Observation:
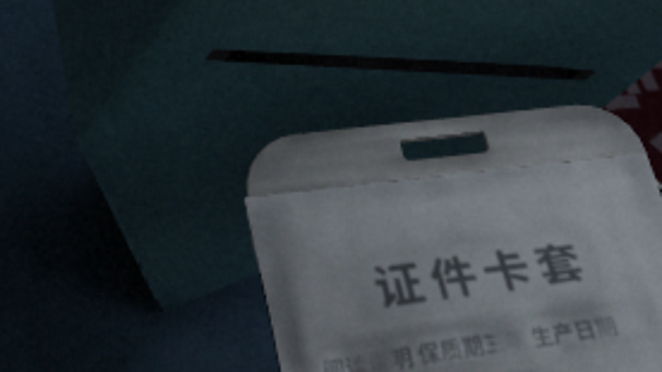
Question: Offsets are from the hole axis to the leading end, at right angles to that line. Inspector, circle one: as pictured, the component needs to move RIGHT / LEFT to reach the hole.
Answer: Left
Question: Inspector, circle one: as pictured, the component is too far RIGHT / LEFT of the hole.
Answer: Right
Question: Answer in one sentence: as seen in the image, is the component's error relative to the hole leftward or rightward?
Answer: Its error is rightward.
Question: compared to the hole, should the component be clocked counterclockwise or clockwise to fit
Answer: clockwise
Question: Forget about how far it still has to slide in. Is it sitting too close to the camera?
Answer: Yes
